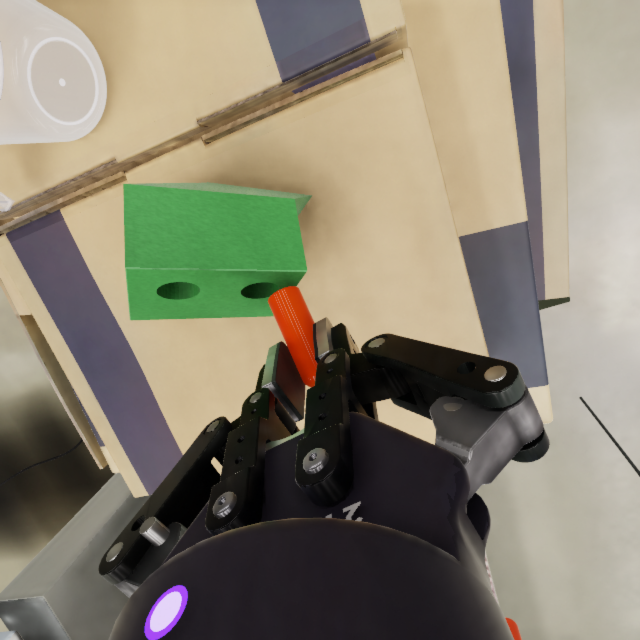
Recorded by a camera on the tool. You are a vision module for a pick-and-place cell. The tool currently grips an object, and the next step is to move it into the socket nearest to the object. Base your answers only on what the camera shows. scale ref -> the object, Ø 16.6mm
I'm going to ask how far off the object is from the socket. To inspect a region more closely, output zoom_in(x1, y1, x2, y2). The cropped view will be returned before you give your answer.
zoom_in(200, 230, 350, 380)
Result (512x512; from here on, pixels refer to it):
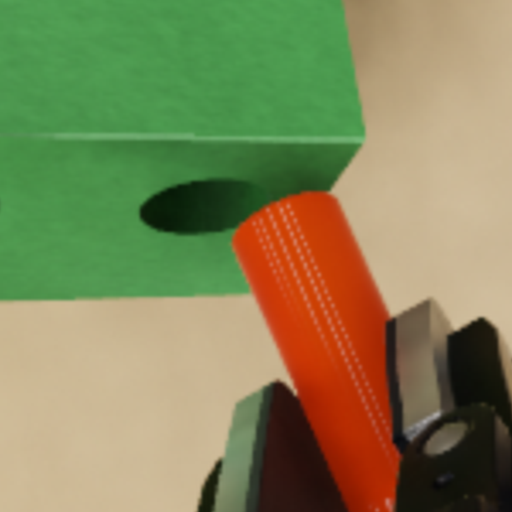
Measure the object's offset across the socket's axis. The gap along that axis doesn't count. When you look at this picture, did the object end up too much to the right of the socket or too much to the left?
right
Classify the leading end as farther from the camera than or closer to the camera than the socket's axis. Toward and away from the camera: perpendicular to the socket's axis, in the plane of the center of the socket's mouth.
Closer
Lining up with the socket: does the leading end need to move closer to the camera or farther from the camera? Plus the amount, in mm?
5.1 mm farther
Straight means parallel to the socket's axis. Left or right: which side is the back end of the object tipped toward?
Right
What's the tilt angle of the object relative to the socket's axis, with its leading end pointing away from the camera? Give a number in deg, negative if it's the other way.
1
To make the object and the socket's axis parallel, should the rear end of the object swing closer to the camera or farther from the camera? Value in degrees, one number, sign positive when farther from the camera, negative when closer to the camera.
1
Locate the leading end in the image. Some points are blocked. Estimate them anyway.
(284, 221)
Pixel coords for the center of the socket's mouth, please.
(205, 207)
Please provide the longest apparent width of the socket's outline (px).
133
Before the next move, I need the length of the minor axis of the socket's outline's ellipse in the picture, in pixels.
54
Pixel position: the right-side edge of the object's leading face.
(338, 201)
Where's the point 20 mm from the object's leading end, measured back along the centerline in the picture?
(339, 343)
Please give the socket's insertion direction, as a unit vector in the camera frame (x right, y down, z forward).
[-0.17, -0.93, 0.32]
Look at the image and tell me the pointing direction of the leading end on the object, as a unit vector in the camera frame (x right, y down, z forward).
[-0.40, -0.86, 0.31]
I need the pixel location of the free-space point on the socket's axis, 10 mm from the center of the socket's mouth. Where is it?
(214, 270)
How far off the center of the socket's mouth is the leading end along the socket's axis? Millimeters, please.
6.1 mm
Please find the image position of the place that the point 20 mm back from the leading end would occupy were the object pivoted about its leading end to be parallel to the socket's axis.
(305, 353)
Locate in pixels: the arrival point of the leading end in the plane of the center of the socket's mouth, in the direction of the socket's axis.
(278, 183)
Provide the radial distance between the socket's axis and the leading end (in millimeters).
12.1
